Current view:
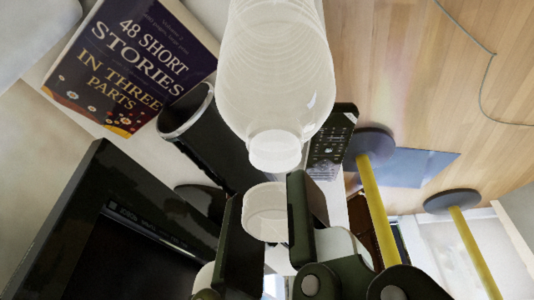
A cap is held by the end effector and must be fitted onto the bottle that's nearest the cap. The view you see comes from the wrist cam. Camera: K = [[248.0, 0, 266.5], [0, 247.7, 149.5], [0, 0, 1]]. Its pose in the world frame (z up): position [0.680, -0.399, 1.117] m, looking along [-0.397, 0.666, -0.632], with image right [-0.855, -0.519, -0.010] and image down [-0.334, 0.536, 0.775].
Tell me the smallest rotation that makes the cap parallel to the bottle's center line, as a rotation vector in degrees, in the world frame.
[-7, -6, 0]
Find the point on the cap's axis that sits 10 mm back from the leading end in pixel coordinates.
(275, 223)
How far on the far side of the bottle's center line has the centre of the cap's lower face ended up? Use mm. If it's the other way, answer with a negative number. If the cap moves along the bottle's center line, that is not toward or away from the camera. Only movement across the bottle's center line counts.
14.2
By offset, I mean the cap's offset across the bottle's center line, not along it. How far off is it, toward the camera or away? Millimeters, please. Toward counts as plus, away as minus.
-14.2 mm
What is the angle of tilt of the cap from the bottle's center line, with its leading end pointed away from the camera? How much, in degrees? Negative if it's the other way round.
9
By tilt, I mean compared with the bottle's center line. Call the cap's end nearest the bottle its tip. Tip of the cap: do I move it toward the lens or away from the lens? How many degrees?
Toward the lens, 9°
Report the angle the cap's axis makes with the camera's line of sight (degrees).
53°
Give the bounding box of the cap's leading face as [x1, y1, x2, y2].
[243, 181, 308, 221]
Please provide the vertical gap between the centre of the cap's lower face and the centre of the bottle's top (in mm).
13.1 mm
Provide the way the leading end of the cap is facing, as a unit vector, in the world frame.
[-0.11, 0.12, -0.99]
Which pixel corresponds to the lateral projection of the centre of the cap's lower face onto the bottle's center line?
(275, 185)
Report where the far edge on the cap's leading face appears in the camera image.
(275, 221)
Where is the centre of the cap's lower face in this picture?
(275, 202)
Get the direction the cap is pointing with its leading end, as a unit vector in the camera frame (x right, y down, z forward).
[0.04, -0.66, 0.75]
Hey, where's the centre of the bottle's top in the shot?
(275, 158)
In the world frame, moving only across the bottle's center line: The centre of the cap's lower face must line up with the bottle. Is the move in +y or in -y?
-y
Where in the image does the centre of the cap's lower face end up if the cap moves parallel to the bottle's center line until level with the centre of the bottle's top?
(275, 177)
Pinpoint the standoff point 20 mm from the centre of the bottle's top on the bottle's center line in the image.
(275, 202)
